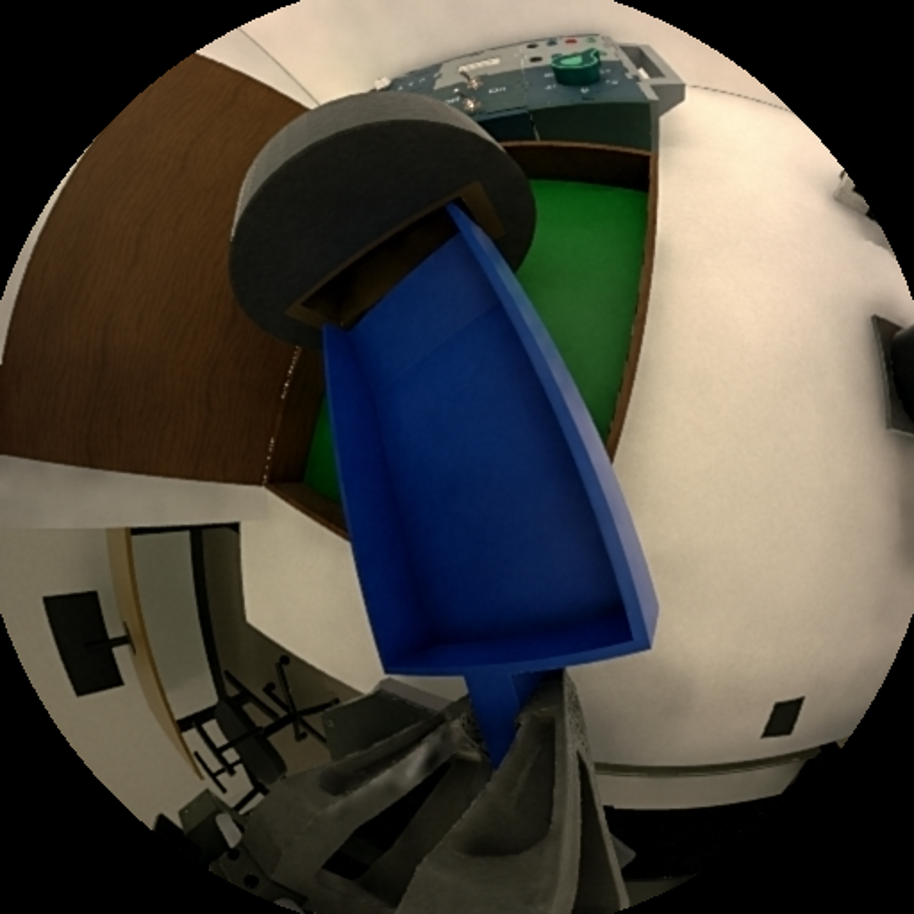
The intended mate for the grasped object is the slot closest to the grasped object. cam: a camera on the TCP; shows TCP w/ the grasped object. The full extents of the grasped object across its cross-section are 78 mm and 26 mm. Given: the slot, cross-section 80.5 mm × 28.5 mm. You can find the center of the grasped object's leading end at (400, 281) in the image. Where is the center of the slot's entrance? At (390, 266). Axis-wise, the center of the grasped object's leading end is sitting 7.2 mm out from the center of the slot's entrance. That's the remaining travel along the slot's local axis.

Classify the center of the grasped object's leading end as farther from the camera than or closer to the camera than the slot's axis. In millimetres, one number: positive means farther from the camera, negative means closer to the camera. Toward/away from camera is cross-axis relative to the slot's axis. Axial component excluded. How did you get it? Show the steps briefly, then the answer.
Leading end at (400, 281), slot at (390, 266)
Gap along the axis ≈ 7.2 mm
Pushed straight in, it lands at (396, 270)
Its miss has a component of 5.3 px farther from the camera
Scale that way ≈ 1.56 px/mm
Offset = 5.3 / 1.56 = 3.4 mm
Answer: 3.4

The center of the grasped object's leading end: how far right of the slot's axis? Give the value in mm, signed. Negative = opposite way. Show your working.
Leading end at (400, 281), slot at (390, 266)
Gap along the axis ≈ 7.2 mm
Pushed straight in, it lands at (396, 270)
Its miss has a component of 4.5 px right
Scale that way ≈ 2.36 px/mm
Offset = 4.5 / 2.36 = 1.9 mm
Answer: 1.9

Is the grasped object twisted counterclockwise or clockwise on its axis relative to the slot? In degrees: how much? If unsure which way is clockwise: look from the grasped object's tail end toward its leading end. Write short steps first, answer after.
Across its leading end, its midline runs from (344, 336) to (472, 221)
Matched to the slot, that would run from (332, 329) to (482, 233)
So it's rolled about 11° counterclockwise
Answer: counterclockwise, 11°

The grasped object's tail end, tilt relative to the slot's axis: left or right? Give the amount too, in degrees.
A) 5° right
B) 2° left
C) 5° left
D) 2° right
B

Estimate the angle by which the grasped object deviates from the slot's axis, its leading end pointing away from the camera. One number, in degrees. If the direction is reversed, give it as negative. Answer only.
9

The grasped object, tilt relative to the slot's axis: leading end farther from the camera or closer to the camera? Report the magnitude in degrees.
farther, 9°

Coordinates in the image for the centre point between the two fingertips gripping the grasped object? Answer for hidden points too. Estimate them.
(533, 688)

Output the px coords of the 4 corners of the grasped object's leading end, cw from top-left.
(322, 327), (451, 201), (490, 239), (365, 344)

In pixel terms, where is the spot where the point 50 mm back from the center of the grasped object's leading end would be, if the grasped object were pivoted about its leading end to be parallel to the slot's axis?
(434, 382)
